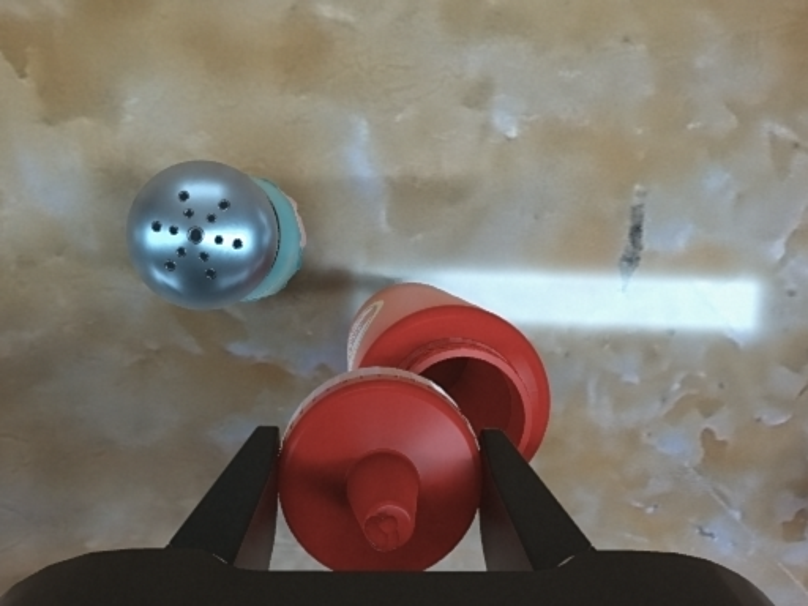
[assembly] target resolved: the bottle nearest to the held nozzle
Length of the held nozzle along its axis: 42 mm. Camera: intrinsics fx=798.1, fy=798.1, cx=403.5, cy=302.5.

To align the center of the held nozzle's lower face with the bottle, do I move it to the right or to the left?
Right
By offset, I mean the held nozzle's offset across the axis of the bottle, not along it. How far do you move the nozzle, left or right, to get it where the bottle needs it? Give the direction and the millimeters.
18.2 mm right
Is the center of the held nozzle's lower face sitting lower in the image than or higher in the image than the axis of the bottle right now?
Lower
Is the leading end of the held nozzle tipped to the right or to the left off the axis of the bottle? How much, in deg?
0°
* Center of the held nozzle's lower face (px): (377, 461)
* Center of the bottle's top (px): (462, 419)
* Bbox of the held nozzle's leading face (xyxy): [281, 366, 472, 554]
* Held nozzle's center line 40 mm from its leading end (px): (390, 533)
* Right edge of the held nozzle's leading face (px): (473, 459)
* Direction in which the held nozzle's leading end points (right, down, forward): [-0.08, -0.08, 0.99]
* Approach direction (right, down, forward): [-0.08, -0.07, 0.99]
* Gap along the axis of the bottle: 7.2 mm
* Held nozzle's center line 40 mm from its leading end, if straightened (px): (388, 532)
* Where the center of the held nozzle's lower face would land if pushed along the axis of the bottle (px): (376, 451)
